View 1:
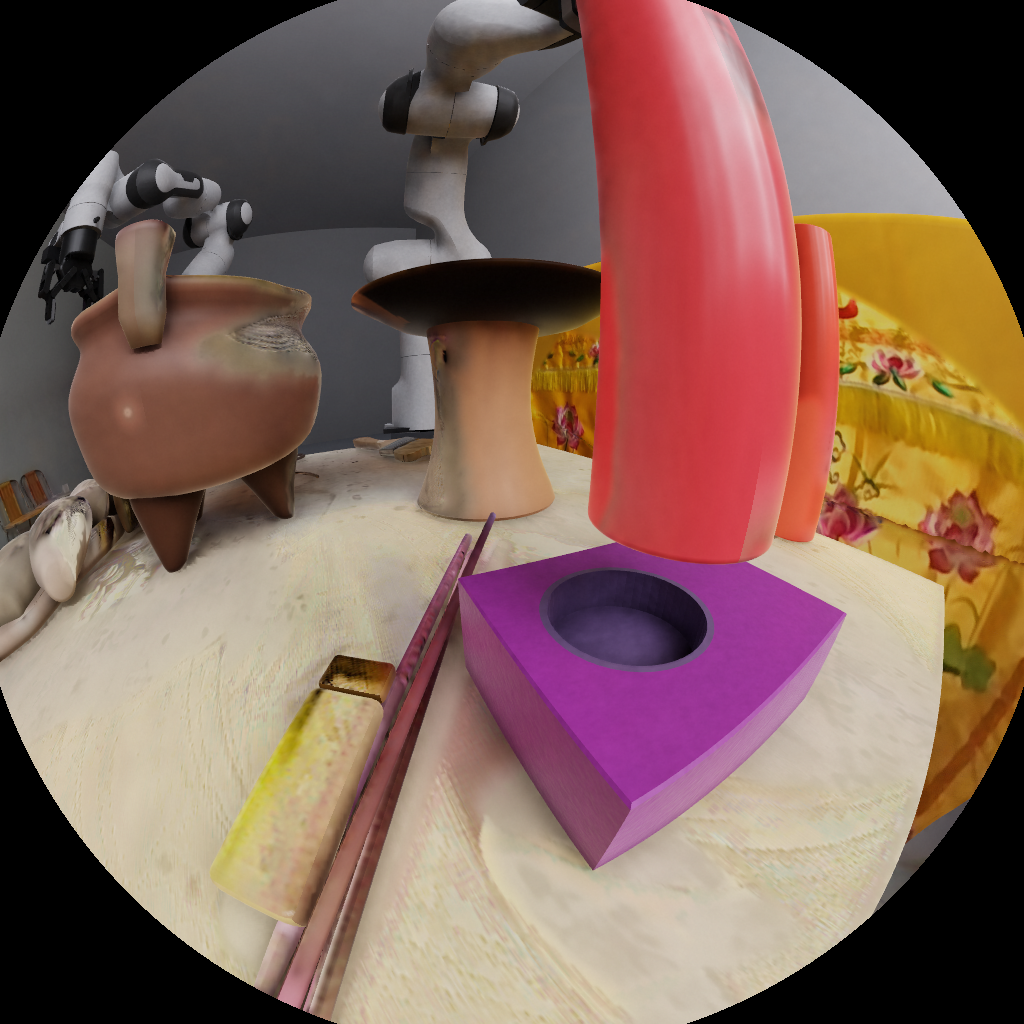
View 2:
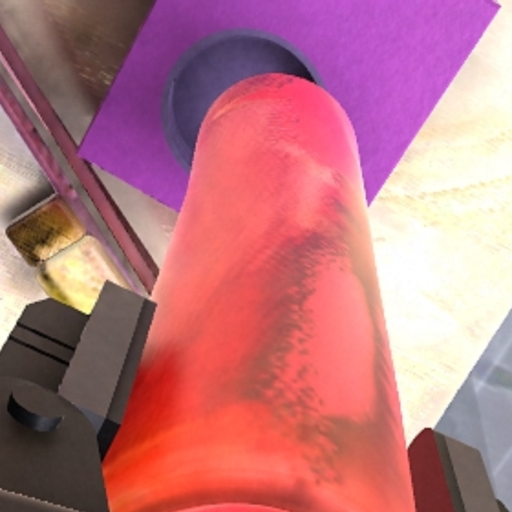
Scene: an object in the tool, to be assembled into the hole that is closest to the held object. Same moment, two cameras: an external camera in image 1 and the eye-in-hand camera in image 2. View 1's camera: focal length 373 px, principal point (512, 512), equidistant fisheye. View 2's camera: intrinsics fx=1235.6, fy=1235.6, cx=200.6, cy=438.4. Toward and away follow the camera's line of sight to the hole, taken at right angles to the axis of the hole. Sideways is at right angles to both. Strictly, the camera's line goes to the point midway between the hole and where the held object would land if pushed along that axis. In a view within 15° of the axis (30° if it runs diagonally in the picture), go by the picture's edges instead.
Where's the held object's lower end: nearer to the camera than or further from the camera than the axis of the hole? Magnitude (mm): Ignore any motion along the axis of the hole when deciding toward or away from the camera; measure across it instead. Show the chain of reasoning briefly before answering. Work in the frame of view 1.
View 1: leading end at (679, 524), hole at (628, 609)
View 2: leading end at (276, 153), hole at (245, 115)
Let g be the gap along the axis, d the offset away from view 1's camera, and s the offset to the right in view 1
s ≈ 7.9 mm
In view 1 it looks 17.4 mm out along the axis: 0.84 g + 0.55 d - 0.03 s = 17.4
In view 2 it looks 6.9 mm out along the axis: 0.25 g - 0.9 d - 0.36 s = 6.9
Solving: g = 23.8 mm, d = -4.2 mm
Answer: 4.2 mm nearer

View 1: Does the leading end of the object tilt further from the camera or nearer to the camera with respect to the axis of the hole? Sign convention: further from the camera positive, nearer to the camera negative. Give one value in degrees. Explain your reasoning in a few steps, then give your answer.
If it were straight, the object would be seen about 70° from end-on
It's seen about 72° from end-on
Its tail end leans 72 - 70 = 2° further from the camera, so its leading end points nearer to the camera
Answer: -2

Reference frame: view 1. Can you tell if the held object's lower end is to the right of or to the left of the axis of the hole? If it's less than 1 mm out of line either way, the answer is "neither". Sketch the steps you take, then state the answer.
Leading end at (679, 524), hole at (628, 609)
Gap along the axis ≈ 24.0 mm
Pushed straight in, it lands at (659, 626)
Its miss has a component of 34.1 px to the right
Scale that way ≈ 4.31 px/mm
Offset = 34.1 / 4.31 = 7.9 mm
Answer: Right
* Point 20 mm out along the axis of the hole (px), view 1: (640, 530)
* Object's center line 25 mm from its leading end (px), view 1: (693, 393)
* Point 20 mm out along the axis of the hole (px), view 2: (240, 136)
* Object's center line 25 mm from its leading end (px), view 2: (272, 183)
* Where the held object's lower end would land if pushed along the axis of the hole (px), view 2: (279, 126)

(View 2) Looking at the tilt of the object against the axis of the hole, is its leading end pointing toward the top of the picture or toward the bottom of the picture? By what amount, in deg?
1° down

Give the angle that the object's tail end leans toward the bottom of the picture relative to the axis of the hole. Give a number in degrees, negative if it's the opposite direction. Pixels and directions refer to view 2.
-1
